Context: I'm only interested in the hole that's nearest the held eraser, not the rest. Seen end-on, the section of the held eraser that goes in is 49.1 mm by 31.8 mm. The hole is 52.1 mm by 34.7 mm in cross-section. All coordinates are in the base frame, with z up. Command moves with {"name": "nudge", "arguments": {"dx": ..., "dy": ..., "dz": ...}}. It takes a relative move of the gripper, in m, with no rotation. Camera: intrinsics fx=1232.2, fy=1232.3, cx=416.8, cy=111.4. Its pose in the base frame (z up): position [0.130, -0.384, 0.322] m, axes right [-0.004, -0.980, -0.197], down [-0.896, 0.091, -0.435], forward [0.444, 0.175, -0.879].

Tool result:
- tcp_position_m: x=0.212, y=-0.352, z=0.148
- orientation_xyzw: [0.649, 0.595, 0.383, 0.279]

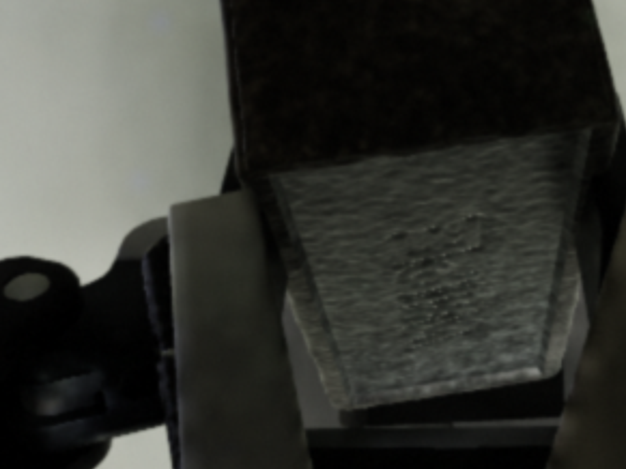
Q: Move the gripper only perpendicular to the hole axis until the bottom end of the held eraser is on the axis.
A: {"name": "nudge", "arguments": {"dx": 0.000, "dy": 0.000, "dz": 0.000}}
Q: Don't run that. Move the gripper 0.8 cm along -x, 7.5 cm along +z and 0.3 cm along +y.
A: {"name": "nudge", "arguments": {"dx": -0.008, "dy": 0.003, "dz": 0.075}}
